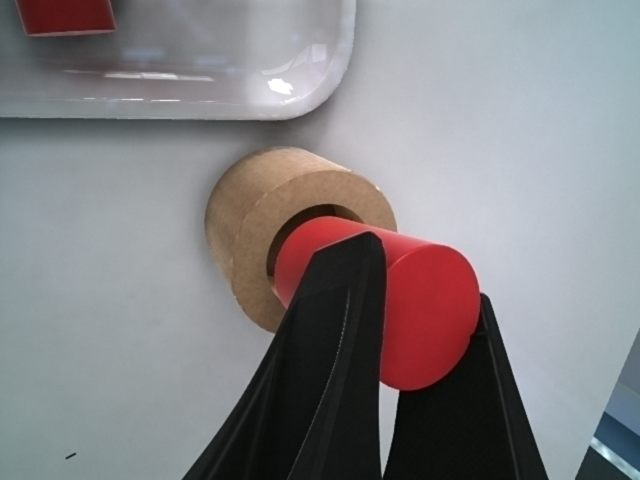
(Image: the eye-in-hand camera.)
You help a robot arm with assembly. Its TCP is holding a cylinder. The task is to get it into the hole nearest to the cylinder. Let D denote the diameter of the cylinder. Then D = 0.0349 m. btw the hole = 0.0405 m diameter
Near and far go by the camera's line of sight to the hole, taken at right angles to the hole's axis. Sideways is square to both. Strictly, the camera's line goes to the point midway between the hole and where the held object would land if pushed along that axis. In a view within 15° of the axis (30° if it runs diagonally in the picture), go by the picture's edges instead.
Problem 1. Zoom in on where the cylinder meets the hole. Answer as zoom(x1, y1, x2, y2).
zoom(140, 120, 490, 470)
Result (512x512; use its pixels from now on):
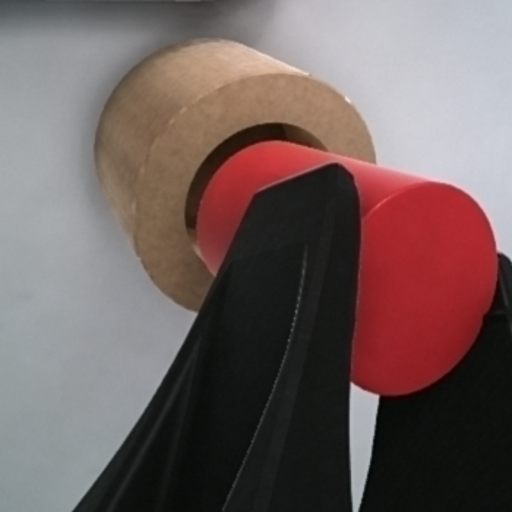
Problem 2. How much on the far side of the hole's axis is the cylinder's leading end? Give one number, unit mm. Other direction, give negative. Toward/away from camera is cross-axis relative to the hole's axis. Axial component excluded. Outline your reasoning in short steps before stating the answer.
Leading end at [269, 218], hole at [264, 203]
Gap along the axis ≈ 12.6 mm
Pushed straight in, it lands at [246, 197]
Its miss has a component of 17.0 px nearer to the camera
Scale that way ≈ 3.48 px/mm
Offset = 17.0 / 3.48 = 4.9 mm
So: -4.9
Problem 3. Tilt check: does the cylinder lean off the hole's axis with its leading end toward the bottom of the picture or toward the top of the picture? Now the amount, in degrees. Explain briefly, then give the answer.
Leading end at [269, 218]
30 mm back along its center line: [348, 257]
If it were straight, that would be at [337, 284]
The difference has a component of 27.1 px toward the top of the picture
At about 5.49 px/mm, that's 27.1 / 5.49 = 4.9 mm
Its back end leans asin(4.9 / 30) = 9° that way, so its leading end points toward the bottom of the picture
So: 9 degrees down
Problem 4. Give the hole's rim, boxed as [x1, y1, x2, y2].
[185, 122, 337, 277]
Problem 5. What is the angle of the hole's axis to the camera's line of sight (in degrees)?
34
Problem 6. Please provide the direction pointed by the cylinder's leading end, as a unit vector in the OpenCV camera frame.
[-0.47, -0.18, 0.86]
